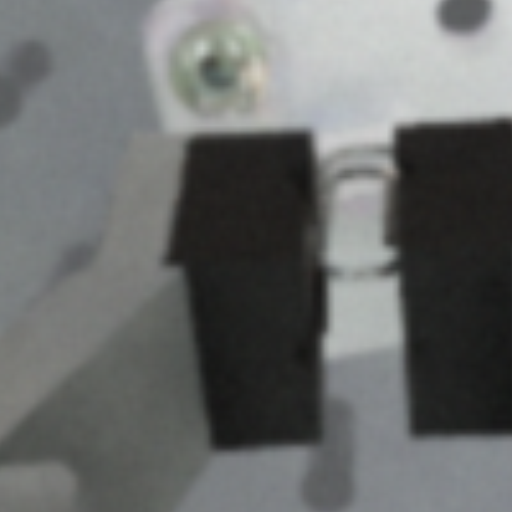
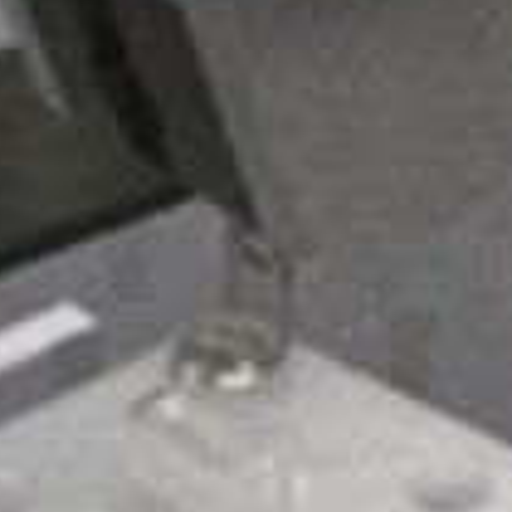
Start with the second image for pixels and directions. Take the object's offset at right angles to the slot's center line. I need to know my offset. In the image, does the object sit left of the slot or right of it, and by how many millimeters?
Right of it, 3.9 mm

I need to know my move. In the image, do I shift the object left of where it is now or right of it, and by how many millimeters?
Left of it, 3.9 mm

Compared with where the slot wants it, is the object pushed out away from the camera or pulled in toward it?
Pushed out

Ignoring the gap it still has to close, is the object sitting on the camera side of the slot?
No

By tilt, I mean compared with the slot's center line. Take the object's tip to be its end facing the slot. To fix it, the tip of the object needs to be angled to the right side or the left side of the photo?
It needs to be angled to the right side.

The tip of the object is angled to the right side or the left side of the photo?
It is angled to the left side.

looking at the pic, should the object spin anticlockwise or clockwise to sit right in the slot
anticlockwise

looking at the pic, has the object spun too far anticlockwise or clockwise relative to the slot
clockwise

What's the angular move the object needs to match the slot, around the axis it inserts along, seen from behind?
9 degrees counterclockwise
